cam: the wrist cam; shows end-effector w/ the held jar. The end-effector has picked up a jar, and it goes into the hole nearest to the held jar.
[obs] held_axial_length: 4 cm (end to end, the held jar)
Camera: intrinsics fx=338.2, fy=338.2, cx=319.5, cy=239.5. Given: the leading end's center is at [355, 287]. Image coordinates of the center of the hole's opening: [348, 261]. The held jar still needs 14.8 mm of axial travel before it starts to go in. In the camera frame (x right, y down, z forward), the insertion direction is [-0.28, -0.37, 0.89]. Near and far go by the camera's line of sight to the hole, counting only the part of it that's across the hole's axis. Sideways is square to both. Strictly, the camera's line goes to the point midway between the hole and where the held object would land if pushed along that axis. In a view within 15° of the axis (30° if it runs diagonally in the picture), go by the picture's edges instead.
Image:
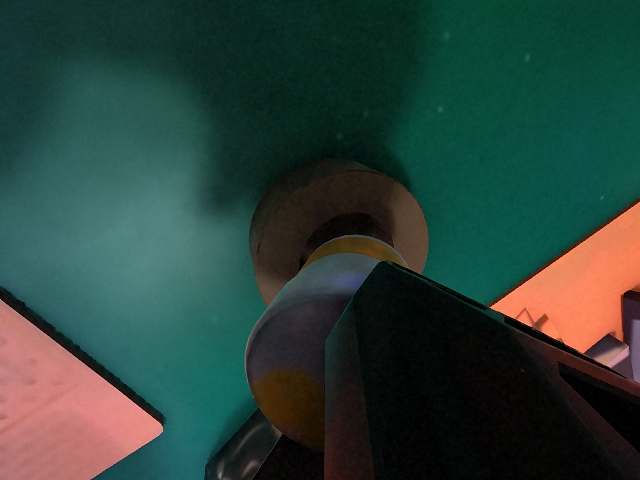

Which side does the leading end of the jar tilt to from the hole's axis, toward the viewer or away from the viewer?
away
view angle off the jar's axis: 26°
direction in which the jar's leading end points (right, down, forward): [0.20, -0.30, 0.93]
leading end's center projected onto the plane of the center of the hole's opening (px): [338, 264]
